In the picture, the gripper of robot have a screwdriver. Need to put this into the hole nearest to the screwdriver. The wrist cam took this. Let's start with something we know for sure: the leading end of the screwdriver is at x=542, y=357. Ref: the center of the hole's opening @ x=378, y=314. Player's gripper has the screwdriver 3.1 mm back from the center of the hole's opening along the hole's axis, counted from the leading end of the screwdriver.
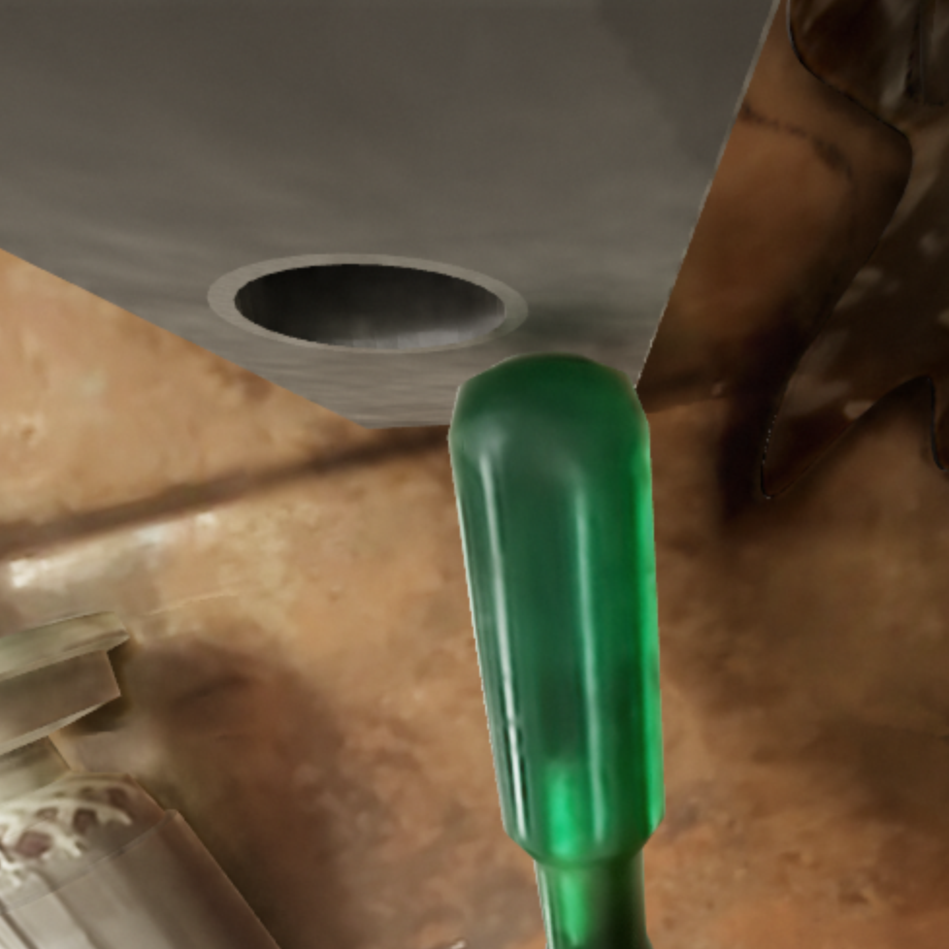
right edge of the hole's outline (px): x=507, y=313
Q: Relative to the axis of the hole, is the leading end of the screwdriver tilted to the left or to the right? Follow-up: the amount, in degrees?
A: left, 1°
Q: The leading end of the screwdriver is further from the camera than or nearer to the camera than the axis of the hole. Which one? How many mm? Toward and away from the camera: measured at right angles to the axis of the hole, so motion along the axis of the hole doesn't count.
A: further, 4.8 mm
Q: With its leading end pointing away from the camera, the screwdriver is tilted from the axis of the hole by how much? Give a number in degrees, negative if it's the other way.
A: -1
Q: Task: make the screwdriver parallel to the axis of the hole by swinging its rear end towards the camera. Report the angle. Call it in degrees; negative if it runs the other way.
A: 1
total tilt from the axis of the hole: 1°
